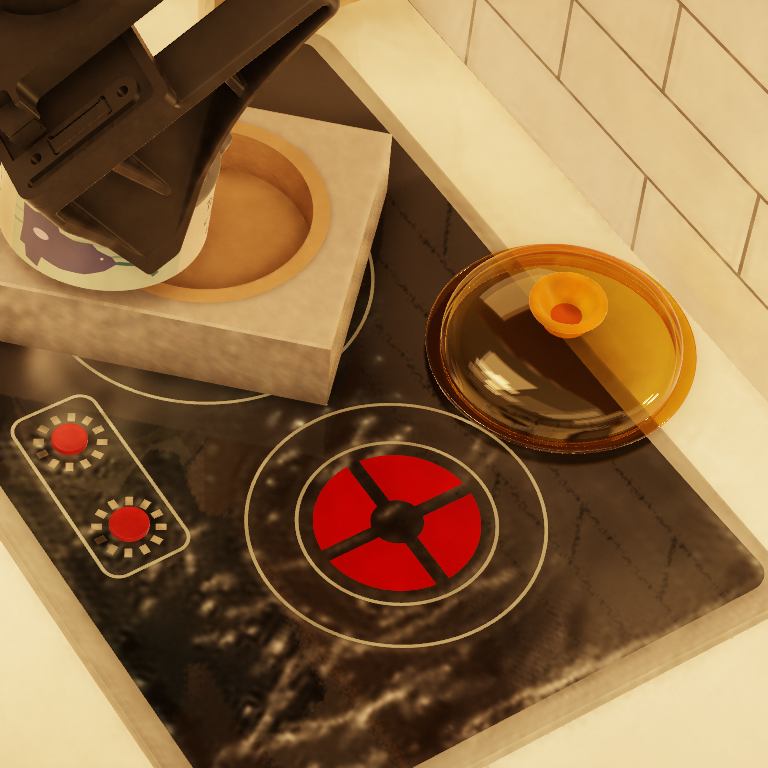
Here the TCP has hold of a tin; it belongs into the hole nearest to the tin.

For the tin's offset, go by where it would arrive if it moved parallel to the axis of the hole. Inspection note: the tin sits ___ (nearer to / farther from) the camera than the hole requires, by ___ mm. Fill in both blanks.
Nearer to, 11.4 mm

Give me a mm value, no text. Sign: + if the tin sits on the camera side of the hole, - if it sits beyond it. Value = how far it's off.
11.4

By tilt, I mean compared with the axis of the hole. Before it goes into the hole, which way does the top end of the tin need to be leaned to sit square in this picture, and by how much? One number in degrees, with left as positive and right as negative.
6°

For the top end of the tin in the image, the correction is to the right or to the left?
left

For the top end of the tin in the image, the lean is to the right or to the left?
right

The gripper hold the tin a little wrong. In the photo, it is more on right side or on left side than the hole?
Left side

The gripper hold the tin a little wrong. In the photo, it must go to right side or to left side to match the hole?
Right side

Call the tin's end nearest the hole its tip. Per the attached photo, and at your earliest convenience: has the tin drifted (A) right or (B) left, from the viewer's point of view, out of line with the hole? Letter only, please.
B

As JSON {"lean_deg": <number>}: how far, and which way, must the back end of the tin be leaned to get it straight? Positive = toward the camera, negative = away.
{"lean_deg": 3}
